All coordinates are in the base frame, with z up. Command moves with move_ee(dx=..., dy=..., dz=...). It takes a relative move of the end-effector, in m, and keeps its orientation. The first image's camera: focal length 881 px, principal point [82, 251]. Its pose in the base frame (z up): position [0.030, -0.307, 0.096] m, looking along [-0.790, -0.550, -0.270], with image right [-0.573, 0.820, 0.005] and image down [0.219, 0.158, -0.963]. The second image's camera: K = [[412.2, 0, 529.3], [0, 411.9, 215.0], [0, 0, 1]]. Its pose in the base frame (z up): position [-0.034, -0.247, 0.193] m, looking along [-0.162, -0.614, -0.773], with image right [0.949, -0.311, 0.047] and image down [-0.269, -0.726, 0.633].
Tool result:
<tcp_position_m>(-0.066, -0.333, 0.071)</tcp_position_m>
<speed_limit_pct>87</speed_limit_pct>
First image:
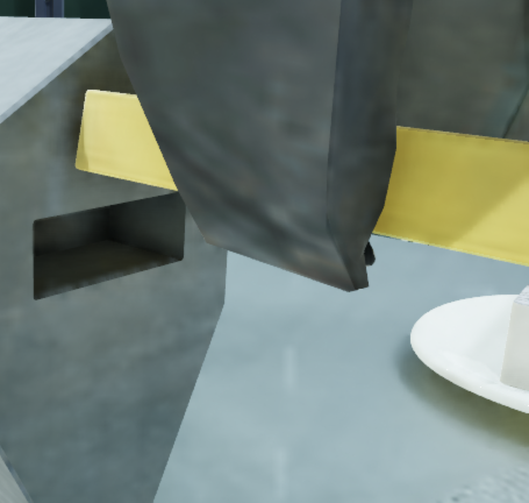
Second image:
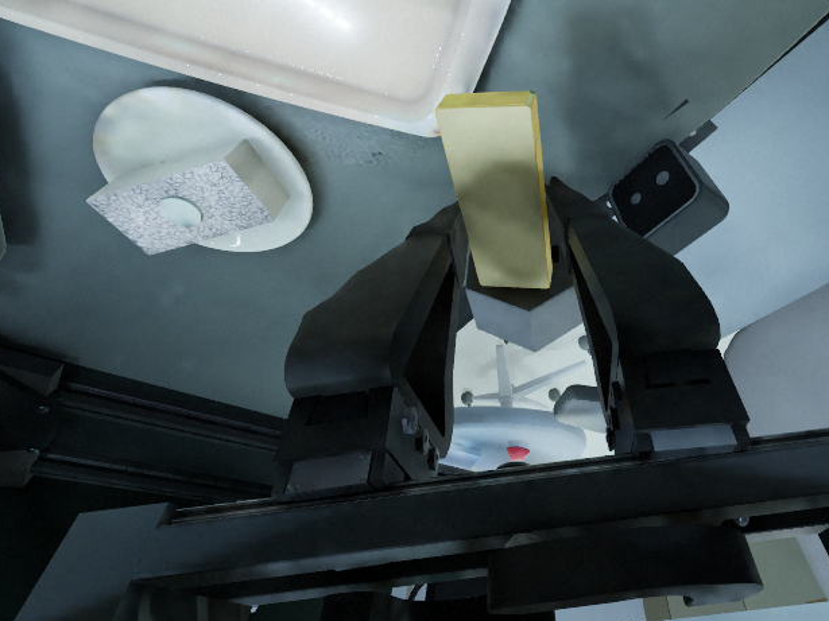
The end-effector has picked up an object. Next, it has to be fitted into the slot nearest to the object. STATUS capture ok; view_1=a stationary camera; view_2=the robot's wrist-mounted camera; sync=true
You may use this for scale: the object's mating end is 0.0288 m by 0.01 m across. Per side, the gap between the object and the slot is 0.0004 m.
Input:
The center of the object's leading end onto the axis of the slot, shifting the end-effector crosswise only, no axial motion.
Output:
move_ee(dx=0.004, dy=-0.001, dz=-0.014)
